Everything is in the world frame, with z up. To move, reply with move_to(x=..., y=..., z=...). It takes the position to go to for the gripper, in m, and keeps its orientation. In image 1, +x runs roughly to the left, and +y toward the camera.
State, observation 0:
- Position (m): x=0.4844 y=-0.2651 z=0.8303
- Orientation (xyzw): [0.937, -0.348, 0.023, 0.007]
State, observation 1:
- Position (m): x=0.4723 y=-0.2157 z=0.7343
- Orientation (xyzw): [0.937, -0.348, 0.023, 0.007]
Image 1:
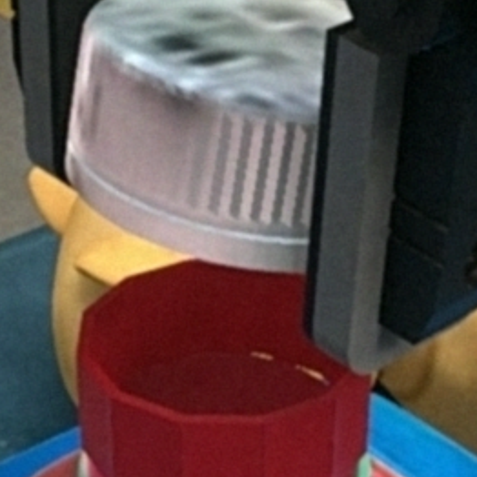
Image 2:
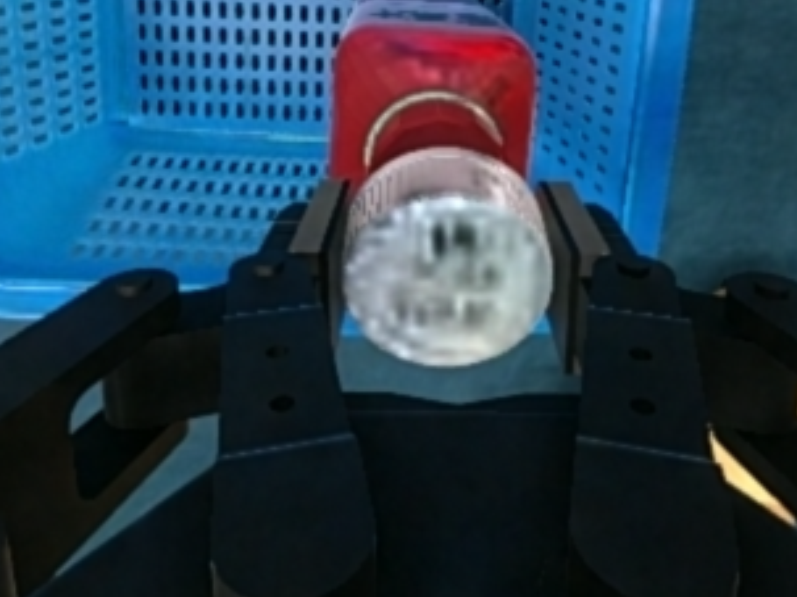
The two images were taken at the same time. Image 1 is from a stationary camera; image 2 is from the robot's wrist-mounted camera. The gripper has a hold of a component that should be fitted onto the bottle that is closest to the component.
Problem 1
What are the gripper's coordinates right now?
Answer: x=0.4723 y=-0.2157 z=0.7343

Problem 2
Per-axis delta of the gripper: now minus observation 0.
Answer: x=-0.0121 y=0.0494 z=-0.0960

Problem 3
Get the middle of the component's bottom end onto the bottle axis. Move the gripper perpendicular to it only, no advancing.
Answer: move_to(x=0.4746, y=-0.2131, z=0.7343)

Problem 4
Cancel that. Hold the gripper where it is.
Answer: move_to(x=0.4723, y=-0.2157, z=0.7343)

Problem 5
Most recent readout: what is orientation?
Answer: [0.937, -0.348, 0.023, 0.007]
